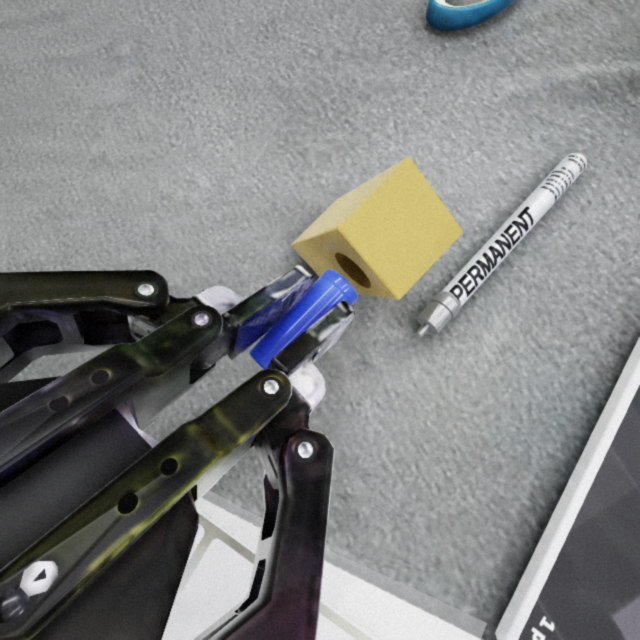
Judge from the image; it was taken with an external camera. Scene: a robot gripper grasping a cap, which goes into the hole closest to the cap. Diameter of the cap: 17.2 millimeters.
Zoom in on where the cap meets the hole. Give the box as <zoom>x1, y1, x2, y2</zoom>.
<zoom>230, 230, 420, 420</zoom>
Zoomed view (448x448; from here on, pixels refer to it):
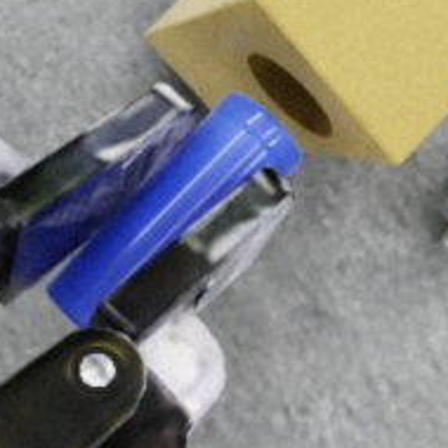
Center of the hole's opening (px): (289,96)
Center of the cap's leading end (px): (266,126)
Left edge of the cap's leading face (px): (229,90)
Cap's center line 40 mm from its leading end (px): (101,298)
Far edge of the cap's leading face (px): (258,134)
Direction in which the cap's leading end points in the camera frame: [0.68, -0.72, 0.13]
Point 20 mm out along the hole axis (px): (207,180)
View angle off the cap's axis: 76 degrees
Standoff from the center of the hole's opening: 6.0 mm
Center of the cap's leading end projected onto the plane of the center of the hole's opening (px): (290,101)
